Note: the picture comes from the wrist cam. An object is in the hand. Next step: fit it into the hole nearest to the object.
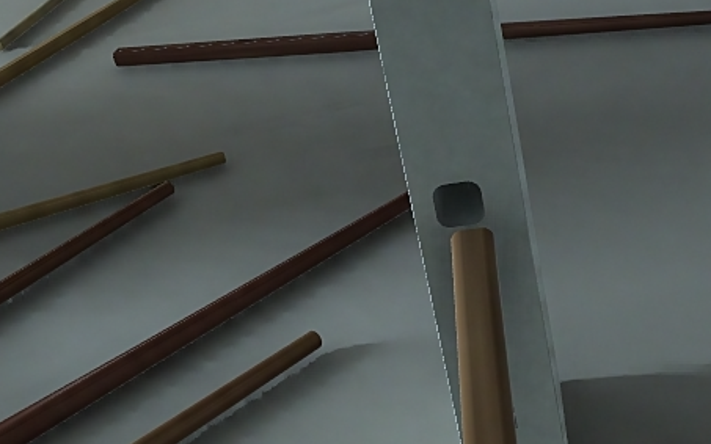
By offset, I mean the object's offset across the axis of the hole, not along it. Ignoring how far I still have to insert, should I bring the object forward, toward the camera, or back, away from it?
I should bring it forward.
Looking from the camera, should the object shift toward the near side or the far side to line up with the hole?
Near side
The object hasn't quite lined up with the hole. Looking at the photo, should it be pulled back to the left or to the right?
It should be pulled back to the left.
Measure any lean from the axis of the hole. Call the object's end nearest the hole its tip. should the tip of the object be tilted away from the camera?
yes
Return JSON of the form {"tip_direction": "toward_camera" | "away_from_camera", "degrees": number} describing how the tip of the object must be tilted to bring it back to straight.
{"tip_direction": "away_from_camera", "degrees": 4}
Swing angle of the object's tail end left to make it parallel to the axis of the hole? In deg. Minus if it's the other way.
2
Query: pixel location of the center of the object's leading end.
(473, 244)
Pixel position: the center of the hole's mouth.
(458, 204)
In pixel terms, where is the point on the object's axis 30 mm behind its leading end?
(483, 361)
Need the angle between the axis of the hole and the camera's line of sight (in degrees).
27 degrees
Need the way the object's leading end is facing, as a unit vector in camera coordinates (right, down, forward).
[0.04, -0.49, 0.87]
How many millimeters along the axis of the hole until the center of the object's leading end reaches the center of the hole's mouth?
6 mm
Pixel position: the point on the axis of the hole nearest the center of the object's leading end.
(459, 221)
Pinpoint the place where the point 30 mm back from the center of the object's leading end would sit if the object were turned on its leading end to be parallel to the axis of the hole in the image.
(476, 349)
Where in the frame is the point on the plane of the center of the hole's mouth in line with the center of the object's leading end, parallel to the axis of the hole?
(472, 226)
